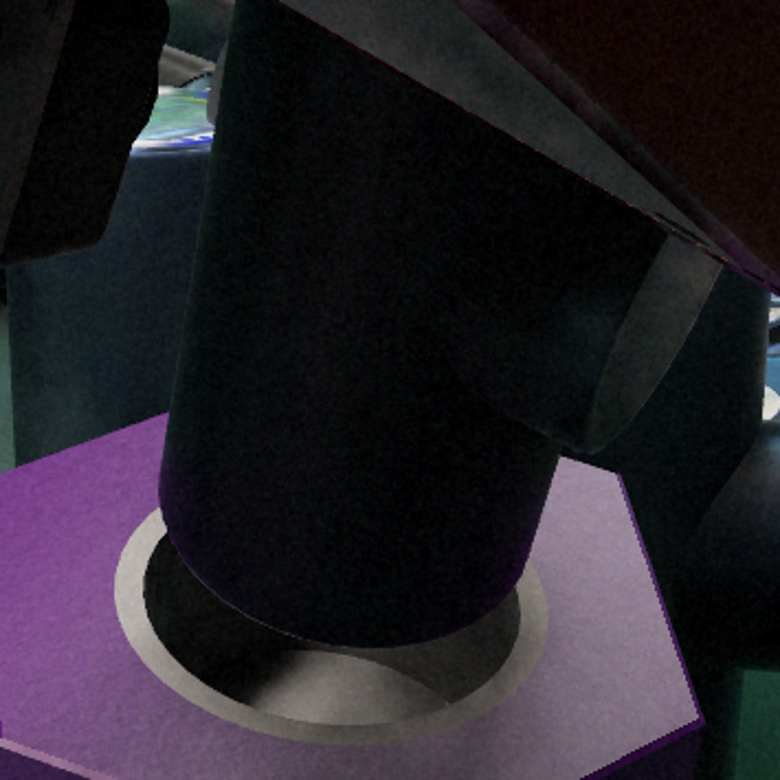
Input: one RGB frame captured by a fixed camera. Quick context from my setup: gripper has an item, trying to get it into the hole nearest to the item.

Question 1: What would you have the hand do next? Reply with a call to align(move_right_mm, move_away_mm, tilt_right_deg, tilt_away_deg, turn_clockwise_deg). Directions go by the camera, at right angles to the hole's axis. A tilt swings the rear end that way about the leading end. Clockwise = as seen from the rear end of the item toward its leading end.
align(-0.3, 0.0, -5, 7, 0)
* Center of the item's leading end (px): (344, 514)
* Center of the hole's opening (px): (333, 595)
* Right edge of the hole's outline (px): (520, 617)
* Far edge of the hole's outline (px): (346, 480)
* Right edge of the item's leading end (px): (527, 547)
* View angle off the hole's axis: 50°
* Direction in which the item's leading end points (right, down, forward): [-0.19, 0.67, 0.72]
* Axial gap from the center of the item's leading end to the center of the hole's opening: 13.4 mm
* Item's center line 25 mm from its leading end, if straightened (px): (363, 352)
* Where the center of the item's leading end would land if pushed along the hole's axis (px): (335, 595)
